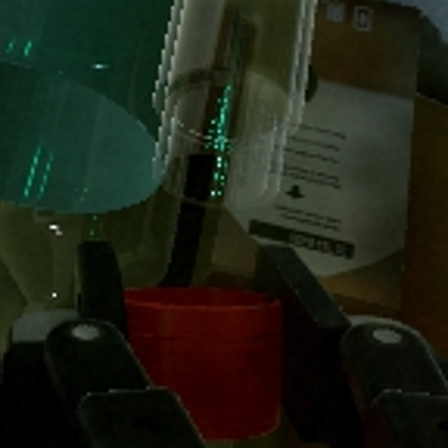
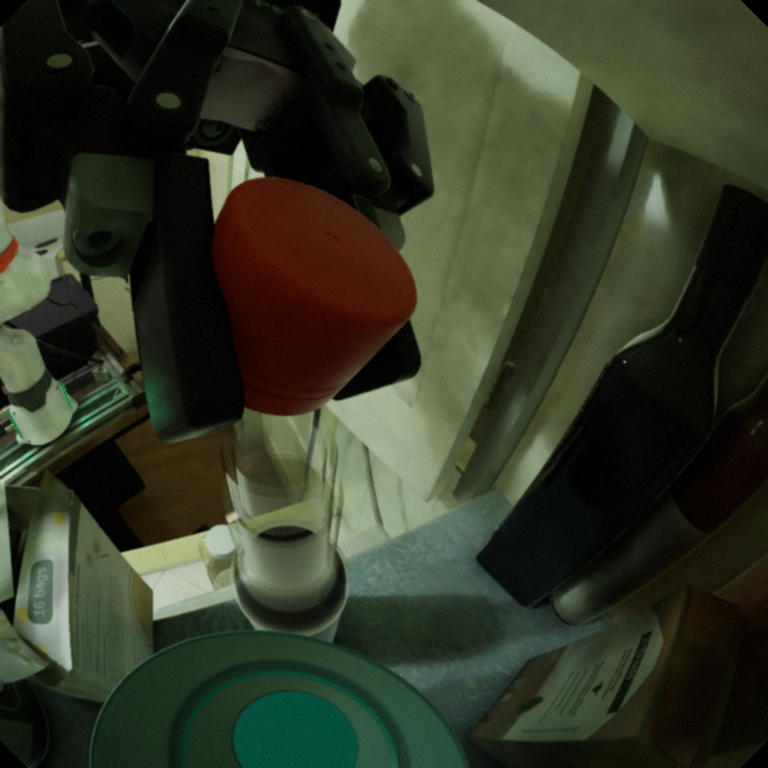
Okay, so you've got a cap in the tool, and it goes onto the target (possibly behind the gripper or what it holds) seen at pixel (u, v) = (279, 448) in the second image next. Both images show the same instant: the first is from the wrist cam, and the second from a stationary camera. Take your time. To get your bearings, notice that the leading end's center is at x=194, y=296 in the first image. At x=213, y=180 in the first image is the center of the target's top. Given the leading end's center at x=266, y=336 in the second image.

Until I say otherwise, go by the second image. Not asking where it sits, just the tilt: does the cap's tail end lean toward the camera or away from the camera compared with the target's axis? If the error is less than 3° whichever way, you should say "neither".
Toward
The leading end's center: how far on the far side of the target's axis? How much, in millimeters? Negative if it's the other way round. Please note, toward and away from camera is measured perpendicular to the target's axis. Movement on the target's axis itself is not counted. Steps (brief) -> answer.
The second image: leading end at x=266, y=336, target at x=279, y=448
The first image: leading end at x=194, y=296, target at x=213, y=180
Let g be the gap along the axis, d the offset away from the second image's camera, and s the offset to the right in the second image
s ≈ -1.8 mm
In the second image it looks 19.3 mm out along the axis: 0.66 g + 0.75 d + 0.01 s = 19.3
In the first image it looks 22.2 mm out along the axis: 0.88 g - 0.38 d + 0.28 s = 22.2
Solving: g = 26.8 mm, d = 2.2 mm
So: 2.2
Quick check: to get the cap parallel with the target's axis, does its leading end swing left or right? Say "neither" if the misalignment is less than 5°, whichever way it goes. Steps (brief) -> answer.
Leading end at x=266, y=336
20 mm back along its center line: x=323, y=250
If it were straight, that would be at x=269, y=223
The difference has a component of 53.9 px right
At about 6.83 px/mm, that's 53.9 / 6.83 = 7.9 mm
Its tail end leans asin(7.9 / 20) = 23° that way, so its leading end points left
So: Right
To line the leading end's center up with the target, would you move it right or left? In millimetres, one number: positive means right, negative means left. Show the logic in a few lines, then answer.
Leading end at x=266, y=336, target at x=279, y=448
Gap along the axis ≈ 26.7 mm
Pushed straight on, it lands at x=270, y=440
Its miss has a component of 8.0 px left
Scale that way ≈ 4.5 px/mm
Offset = 8.0 / 4.5 = 1.8 mm
So: 1.8
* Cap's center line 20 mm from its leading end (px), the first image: x=193, y=404
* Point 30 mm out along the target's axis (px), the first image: x=190, y=317
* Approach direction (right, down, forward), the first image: [0.24, -0.85, 0.46]
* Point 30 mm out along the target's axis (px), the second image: x=277, y=326
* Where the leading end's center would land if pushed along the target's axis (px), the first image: x=214, y=173
